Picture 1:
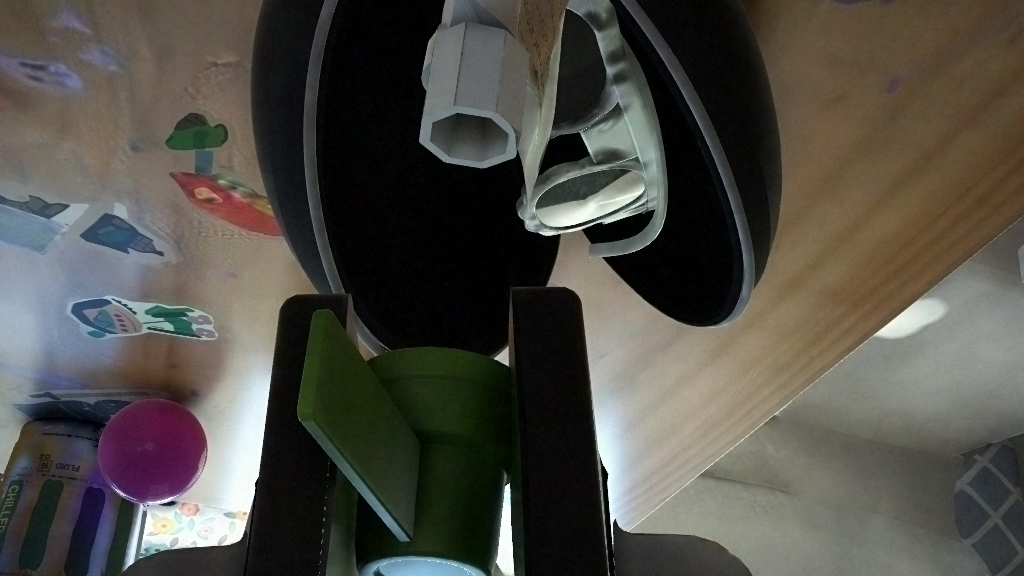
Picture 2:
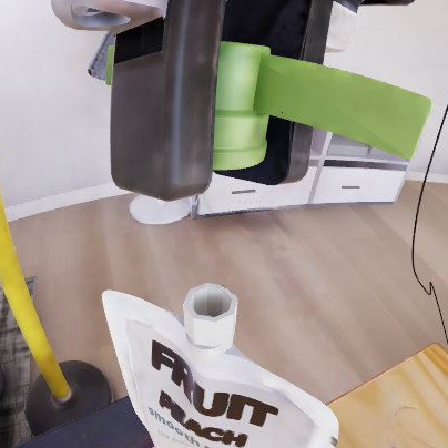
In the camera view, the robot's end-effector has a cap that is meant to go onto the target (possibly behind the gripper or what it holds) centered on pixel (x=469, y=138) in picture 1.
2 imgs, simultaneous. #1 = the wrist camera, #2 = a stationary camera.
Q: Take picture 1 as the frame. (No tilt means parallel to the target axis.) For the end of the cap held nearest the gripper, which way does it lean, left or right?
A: right

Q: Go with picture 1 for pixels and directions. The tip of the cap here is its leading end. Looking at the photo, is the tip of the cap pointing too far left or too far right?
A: It's pointing too far left.

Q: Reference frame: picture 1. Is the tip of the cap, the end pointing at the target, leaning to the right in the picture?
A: No

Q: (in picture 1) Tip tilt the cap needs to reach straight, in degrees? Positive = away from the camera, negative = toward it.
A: -4°

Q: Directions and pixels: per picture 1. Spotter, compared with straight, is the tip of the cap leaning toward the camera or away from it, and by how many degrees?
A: Away from the camera, 4°

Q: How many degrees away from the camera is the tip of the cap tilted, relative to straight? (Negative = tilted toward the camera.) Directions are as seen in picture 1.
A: 4°

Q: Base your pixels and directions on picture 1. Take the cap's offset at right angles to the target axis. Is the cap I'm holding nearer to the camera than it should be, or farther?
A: It's nearer than it should be.
